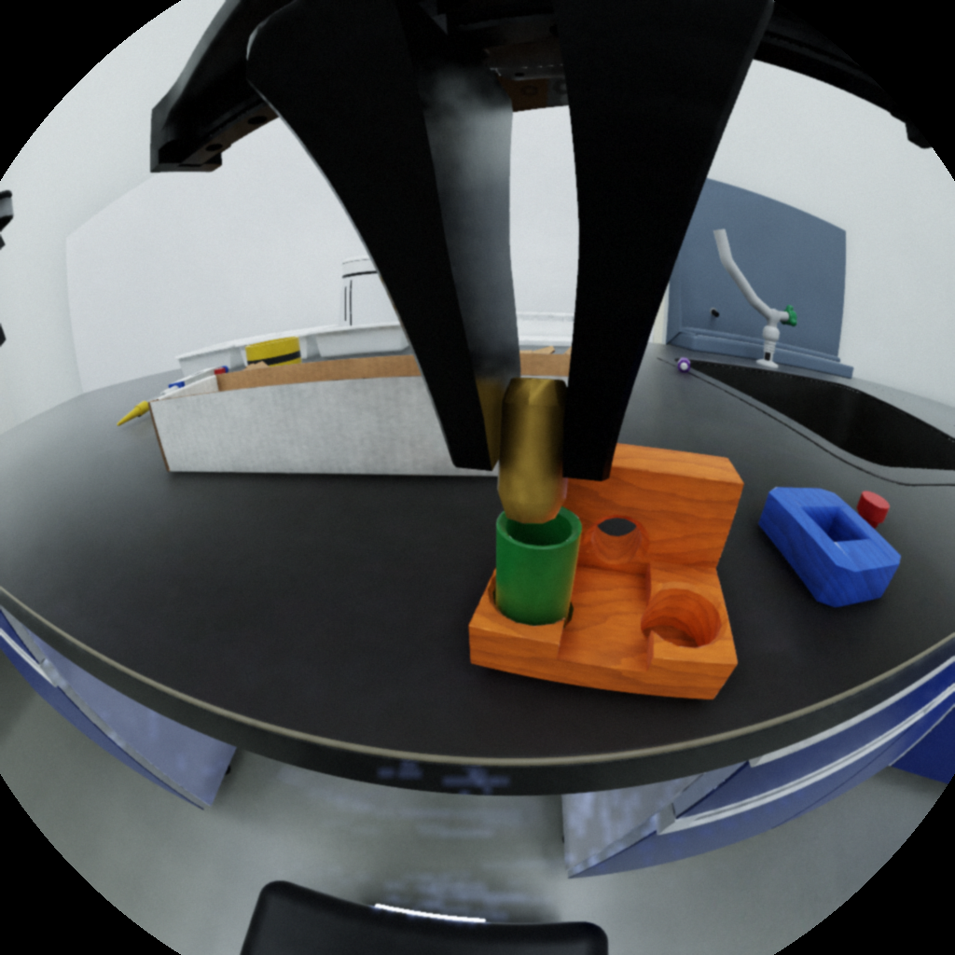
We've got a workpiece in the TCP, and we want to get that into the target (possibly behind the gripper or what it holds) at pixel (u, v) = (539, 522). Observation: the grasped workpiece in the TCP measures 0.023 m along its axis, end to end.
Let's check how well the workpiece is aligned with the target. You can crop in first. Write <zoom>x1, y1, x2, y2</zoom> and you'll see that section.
<zoom>340, 310, 810, 780</zoom>
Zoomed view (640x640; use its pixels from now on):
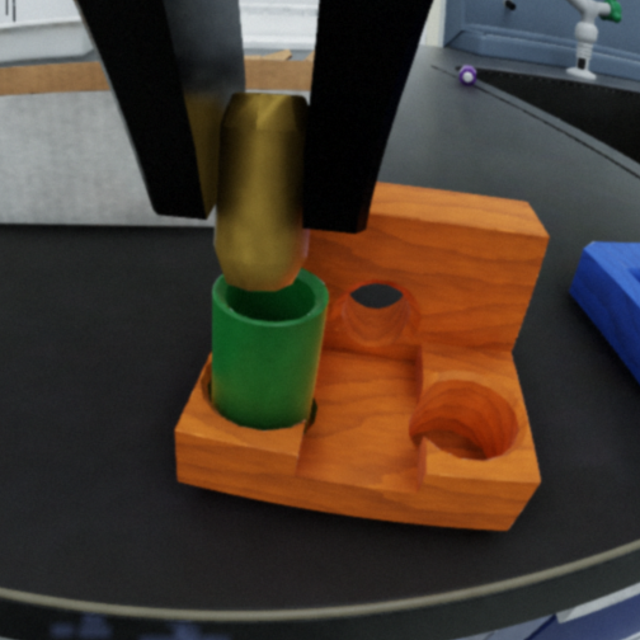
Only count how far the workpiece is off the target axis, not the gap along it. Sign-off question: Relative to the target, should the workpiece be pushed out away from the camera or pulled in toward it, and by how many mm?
Out away from the camera, 12.2 mm
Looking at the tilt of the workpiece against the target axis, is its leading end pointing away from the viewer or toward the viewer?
toward
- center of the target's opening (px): (271, 289)
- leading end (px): (257, 281)
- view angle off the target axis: 57 degrees
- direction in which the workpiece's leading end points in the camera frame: [-0.03, 0.97, 0.24]
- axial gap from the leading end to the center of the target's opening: 9.0 mm
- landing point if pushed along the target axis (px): (253, 337)
